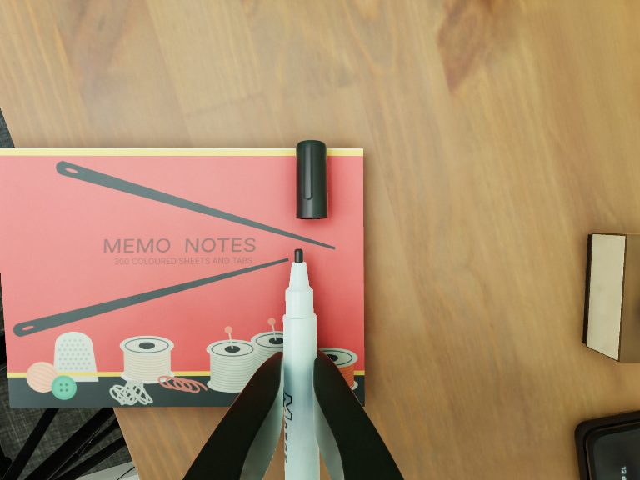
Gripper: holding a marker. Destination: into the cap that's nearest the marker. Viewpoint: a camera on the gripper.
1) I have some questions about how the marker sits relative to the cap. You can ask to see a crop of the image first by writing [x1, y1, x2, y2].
[240, 180, 360, 300]
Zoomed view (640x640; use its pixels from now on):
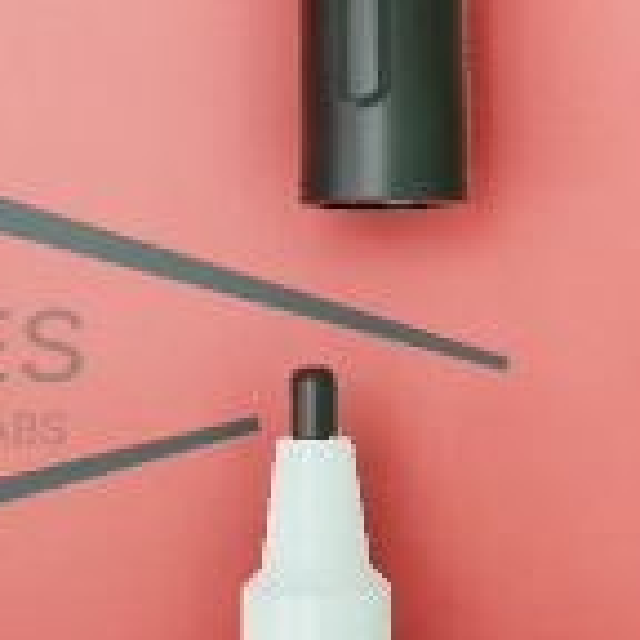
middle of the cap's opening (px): (384, 205)
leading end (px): (313, 365)
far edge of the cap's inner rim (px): (383, 209)
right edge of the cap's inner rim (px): (454, 205)
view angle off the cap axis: 87°
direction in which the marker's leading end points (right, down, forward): [-0.02, -1.00, 0.03]
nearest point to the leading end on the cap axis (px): (386, 360)
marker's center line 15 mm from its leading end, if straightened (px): (315, 547)
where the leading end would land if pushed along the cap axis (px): (311, 201)
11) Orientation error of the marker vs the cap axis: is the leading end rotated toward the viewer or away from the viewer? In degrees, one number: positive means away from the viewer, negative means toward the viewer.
3
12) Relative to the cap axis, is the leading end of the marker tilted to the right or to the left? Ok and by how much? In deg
0°
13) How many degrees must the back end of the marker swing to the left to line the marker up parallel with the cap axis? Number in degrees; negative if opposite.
0
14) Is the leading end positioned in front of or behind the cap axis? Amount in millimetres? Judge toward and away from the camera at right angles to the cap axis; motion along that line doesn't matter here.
Hard to tell from this view: somewhere between 30.0 mm in front and 3.0 mm in front. A closer look or another angle would help.
